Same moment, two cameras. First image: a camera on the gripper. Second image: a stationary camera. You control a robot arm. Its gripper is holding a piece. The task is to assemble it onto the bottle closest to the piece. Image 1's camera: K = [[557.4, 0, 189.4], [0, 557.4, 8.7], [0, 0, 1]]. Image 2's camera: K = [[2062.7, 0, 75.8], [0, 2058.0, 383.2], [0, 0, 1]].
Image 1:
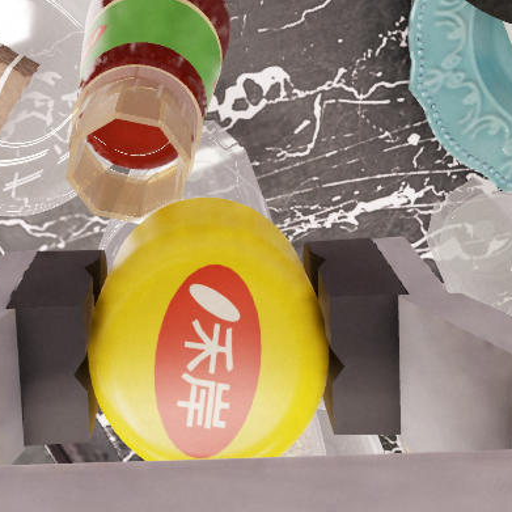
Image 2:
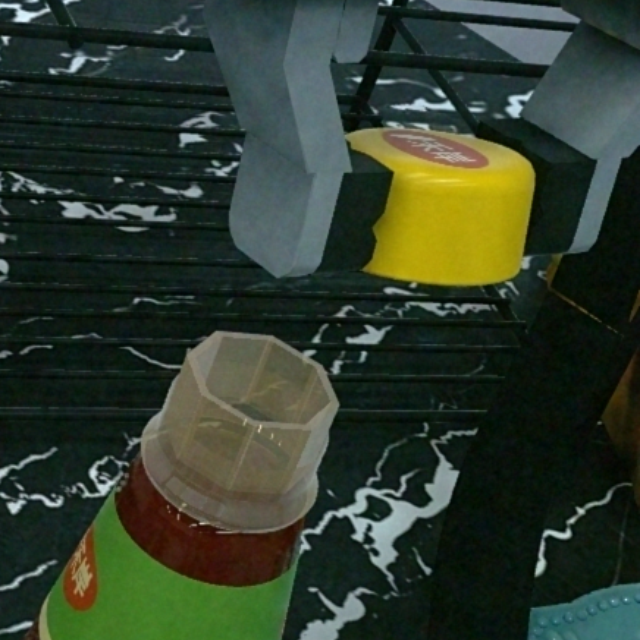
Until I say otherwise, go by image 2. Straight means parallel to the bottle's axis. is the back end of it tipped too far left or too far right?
left
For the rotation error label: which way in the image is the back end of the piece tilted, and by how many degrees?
Left, 14°
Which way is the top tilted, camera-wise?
Away from the camera.
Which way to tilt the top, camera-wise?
Toward the camera.
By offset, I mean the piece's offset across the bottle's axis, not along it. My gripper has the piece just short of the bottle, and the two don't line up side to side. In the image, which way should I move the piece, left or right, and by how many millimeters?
Left, 14.9 mm
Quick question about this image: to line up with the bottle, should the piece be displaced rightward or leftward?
It should be displaced leftward.
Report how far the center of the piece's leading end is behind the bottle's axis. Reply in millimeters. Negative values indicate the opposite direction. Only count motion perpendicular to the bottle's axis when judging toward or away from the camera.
6.5
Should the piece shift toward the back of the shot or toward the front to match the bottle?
Toward the front
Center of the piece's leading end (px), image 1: (207, 299)
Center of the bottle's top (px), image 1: (127, 169)
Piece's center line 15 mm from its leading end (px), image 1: (207, 351)
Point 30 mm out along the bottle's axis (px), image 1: (103, 279)
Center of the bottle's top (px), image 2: (263, 379)
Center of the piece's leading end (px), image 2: (418, 255)
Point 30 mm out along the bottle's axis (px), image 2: (323, 228)
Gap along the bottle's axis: 28.1 mm
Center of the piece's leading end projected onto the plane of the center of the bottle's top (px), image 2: (357, 393)
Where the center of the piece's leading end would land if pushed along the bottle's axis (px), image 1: (204, 192)
